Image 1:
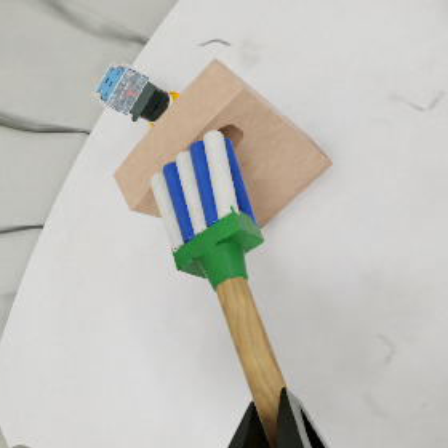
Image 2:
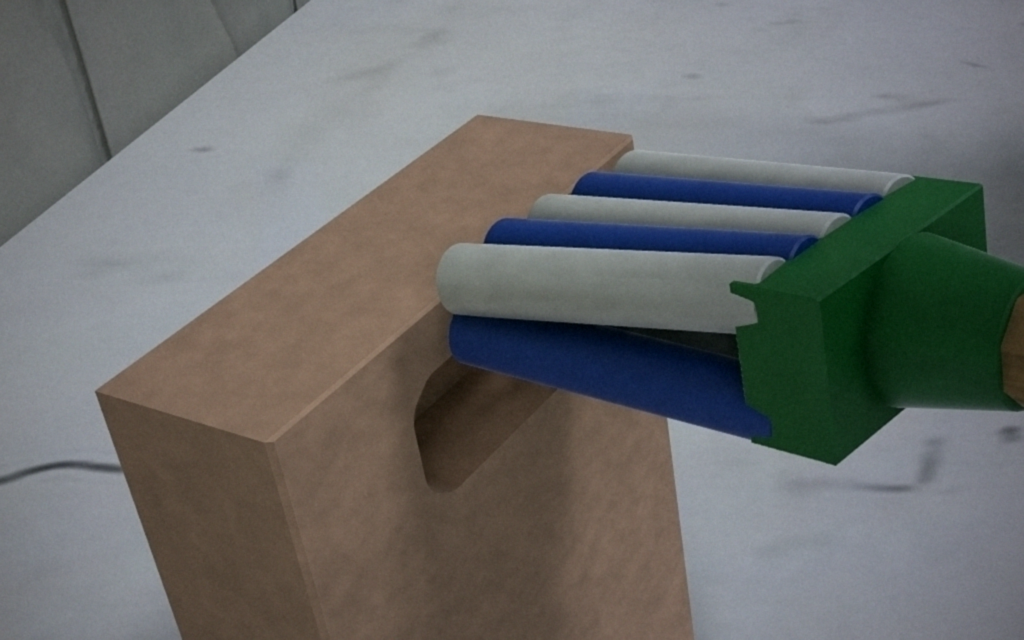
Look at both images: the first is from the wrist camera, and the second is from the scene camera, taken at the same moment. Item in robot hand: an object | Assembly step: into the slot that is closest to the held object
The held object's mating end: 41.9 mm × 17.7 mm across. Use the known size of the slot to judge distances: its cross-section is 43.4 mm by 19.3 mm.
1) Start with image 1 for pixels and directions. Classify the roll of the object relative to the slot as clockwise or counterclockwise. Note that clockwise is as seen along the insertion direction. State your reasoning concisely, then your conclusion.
Across its leading end, its midline runs from (157, 185) to (224, 133)
Matched to the slot, that would run from (159, 186) to (222, 132)
So it's rolled about 4° clockwise
Answer: clockwise
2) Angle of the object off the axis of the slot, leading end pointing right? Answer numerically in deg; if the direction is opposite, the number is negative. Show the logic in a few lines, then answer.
Leading end at (189, 160)
50 mm back along its center line: (218, 249)
If it were straight, that would be at (240, 239)
The difference has a component of 23.4 px left
At about 2.49 px/mm, that's 23.4 / 2.49 = 9.4 mm
Its tail end leans asin(9.4 / 50) = 11° that way, so its leading end points right
Answer: +11
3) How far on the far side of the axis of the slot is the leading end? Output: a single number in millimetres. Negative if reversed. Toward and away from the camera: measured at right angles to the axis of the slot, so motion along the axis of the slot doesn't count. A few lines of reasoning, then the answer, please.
Image 1: leading end at (189, 160), slot at (208, 157)
Image 2: leading end at (551, 251), slot at (510, 369)
Let g be the gap along the axis, d the offset away from image 1's camera, and s the offset to the right in image 1
s ≈ -8.6 mm
In image 1 it looks -4.2 mm out along the axis: 0.77 g + 0.63 d + 0.02 s = -4.2
In image 2 it looks -16.2 mm across the axis (down is positive): 0.95 d - 0.32 s = -16.2
Solving: g = 11.1 mm, d = -19.9 mm
Answer: -19.9
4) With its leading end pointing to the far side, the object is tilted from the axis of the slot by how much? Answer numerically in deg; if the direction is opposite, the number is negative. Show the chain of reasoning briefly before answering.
Leading end at (189, 160)
50 mm back along its center line: (218, 249)
If it were straight, that would be at (240, 239)
The difference has a component of 2.4 px to the near side
At about 1.16 px/mm, that's 2.4 / 1.16 = 2.1 mm
Its tail end leans asin(2.1 / 50) = 2° that way, so its leading end points to the far side
Answer: +2
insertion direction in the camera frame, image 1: [-0.52, -0.81, 0.28]
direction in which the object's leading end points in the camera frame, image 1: [-0.35, -0.88, 0.31]
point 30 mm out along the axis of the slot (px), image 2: (698, 415)
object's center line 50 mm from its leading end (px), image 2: (885, 315)
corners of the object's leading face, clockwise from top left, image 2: (422, 258), (645, 139), (662, 246), (448, 374)
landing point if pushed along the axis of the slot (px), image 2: (481, 238)
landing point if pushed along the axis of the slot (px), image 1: (179, 145)
